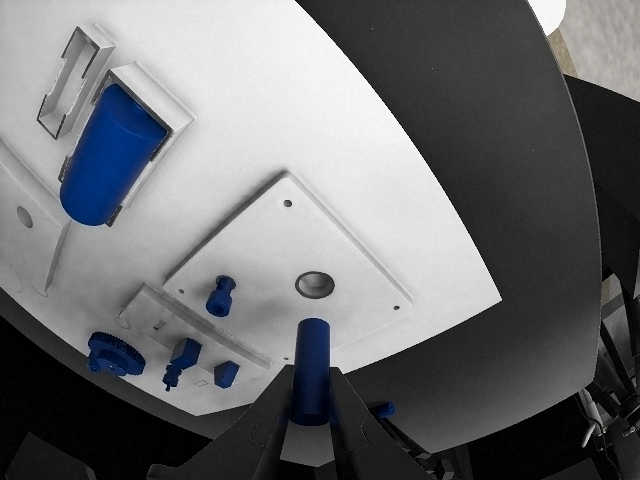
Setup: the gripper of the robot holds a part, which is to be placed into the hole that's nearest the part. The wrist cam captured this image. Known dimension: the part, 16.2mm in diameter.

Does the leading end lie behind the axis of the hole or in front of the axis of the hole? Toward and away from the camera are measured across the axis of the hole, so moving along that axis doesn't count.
behind
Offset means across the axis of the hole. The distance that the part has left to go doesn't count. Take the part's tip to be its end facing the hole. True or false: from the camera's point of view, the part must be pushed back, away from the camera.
False
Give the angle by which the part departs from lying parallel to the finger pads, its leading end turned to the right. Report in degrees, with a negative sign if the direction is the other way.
0
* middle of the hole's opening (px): (314, 285)
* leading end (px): (313, 326)
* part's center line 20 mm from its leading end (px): (312, 361)
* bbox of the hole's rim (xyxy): [298, 273, 331, 296]
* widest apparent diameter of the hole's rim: 32 px
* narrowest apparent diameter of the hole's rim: 22 px
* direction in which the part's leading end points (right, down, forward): [0.03, -0.61, 0.79]
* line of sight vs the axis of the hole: 46 deg
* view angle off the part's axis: 54 deg
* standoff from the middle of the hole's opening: 21.7 mm
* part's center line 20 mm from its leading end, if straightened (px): (312, 361)
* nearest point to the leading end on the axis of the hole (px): (313, 317)
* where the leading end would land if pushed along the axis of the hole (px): (315, 295)
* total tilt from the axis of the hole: 1 deg
